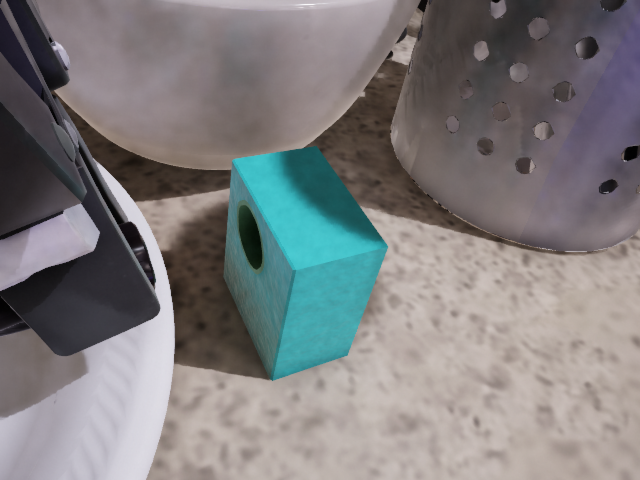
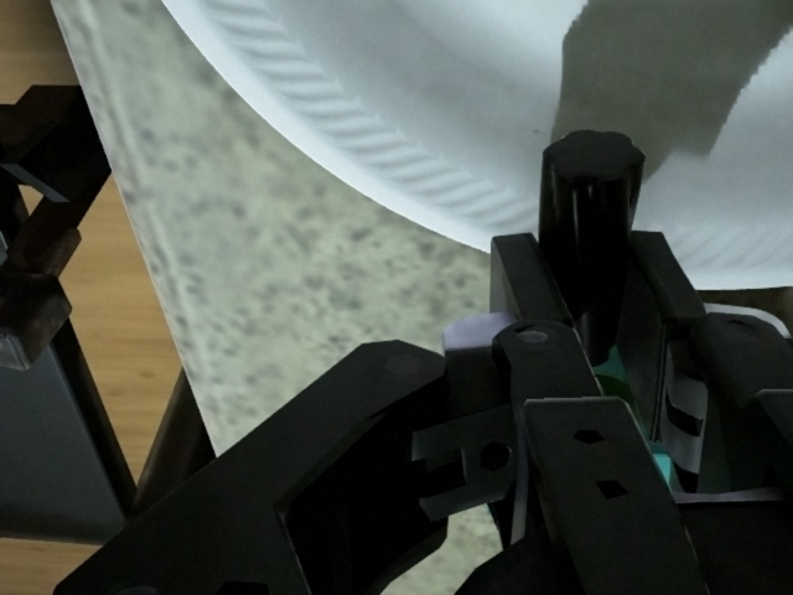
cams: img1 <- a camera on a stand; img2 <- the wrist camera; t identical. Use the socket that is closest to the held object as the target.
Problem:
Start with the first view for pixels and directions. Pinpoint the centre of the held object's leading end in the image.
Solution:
[147, 256]

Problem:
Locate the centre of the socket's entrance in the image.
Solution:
[249, 237]

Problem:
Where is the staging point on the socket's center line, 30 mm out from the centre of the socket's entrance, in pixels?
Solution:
[132, 263]

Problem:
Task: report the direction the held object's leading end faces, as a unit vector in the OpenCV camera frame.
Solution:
[0.90, -0.26, 0.35]

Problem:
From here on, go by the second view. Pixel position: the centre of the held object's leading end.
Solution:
[571, 346]

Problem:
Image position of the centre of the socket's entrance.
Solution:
[601, 402]

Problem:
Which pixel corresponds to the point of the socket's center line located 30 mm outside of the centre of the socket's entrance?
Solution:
[615, 301]

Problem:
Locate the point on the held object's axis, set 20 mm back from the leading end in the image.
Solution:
[579, 260]

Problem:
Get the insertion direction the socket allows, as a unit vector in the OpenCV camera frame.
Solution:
[0.06, 0.74, 0.67]

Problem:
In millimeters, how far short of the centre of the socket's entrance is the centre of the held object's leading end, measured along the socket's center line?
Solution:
27.9 mm

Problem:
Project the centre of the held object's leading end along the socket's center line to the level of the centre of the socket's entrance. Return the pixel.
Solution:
[563, 439]

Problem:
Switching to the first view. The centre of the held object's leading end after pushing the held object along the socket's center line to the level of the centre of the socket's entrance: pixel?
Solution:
[265, 230]

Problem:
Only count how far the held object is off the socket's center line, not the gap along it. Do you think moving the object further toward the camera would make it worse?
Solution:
Yes

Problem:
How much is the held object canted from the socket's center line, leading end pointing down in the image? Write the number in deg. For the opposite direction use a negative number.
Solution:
-3

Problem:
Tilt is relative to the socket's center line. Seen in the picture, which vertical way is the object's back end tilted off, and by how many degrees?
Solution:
Down, 3°

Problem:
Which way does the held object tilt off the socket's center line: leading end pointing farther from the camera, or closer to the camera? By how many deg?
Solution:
4° closer

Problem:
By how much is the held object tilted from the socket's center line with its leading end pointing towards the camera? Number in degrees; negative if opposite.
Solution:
4
